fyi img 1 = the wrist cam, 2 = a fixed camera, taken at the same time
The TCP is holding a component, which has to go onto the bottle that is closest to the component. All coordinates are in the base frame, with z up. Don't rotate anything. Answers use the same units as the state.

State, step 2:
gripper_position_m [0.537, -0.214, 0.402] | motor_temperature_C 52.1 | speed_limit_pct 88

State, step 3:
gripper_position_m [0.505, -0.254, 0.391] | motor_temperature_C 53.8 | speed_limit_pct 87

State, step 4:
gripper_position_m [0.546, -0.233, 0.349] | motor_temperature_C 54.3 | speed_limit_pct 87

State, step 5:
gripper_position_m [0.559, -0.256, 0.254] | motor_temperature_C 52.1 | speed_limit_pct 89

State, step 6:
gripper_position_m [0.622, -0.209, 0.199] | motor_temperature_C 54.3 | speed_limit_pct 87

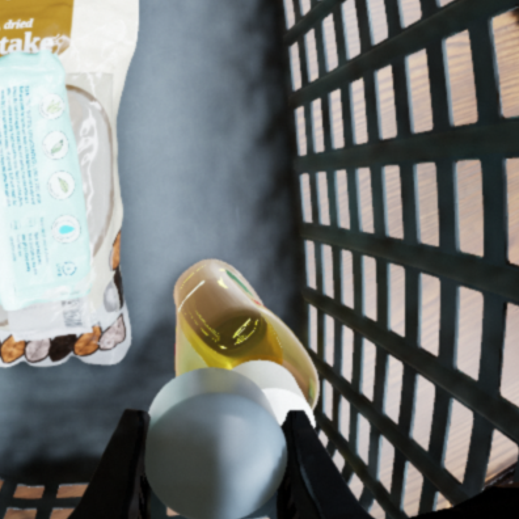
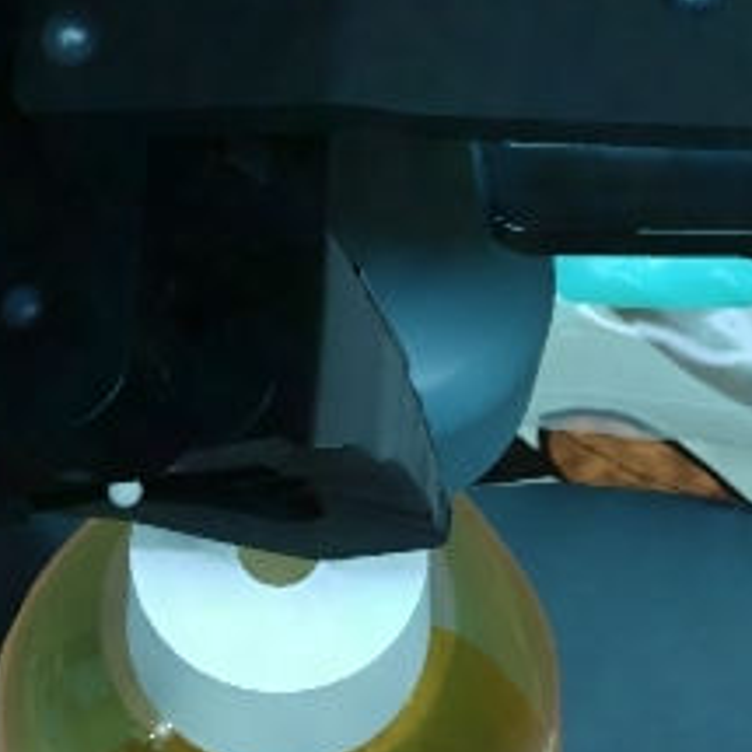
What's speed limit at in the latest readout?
87%
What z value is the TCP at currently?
0.199
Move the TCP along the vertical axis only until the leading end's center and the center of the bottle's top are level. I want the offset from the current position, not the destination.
[0.000, 0.000, -0.007]
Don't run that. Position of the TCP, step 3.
[0.505, -0.254, 0.391]
